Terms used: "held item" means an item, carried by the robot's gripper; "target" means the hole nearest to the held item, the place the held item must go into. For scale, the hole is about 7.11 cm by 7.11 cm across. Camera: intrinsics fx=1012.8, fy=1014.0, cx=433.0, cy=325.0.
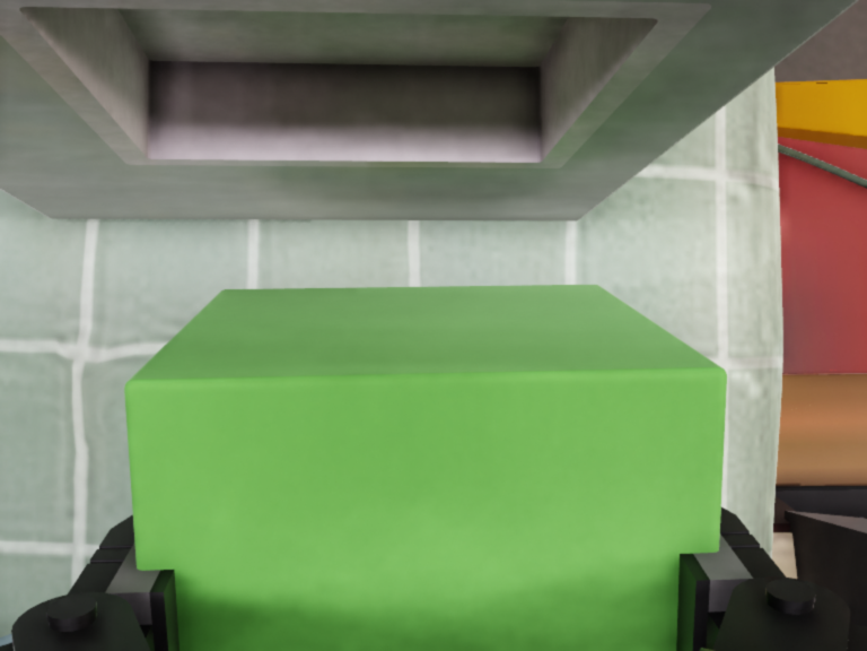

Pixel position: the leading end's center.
(419, 319)

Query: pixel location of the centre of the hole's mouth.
(347, 104)

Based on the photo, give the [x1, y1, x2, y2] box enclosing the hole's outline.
[15, 5, 659, 162]

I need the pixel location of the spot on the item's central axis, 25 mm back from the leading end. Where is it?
(421, 480)

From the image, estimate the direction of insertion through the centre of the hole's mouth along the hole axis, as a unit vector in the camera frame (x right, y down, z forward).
[-0.01, -1.00, 0.07]

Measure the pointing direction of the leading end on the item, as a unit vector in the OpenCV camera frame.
[-0.01, -0.98, -0.18]

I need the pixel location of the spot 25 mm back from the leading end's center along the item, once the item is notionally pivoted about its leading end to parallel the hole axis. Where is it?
(420, 489)

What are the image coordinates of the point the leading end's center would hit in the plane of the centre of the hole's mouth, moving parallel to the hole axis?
(417, 113)

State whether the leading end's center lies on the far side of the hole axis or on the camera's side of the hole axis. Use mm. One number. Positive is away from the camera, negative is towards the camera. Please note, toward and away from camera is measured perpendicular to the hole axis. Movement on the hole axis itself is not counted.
+4.6

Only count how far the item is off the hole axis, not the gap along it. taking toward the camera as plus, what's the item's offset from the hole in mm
-4.6 mm

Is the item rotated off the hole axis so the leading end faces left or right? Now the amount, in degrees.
1 degree left

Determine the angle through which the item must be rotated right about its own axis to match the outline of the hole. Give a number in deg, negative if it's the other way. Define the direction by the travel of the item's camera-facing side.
+2

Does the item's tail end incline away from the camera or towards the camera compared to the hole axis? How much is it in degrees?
15 degrees away

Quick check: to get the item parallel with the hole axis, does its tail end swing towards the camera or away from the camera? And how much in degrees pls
15 degrees towards
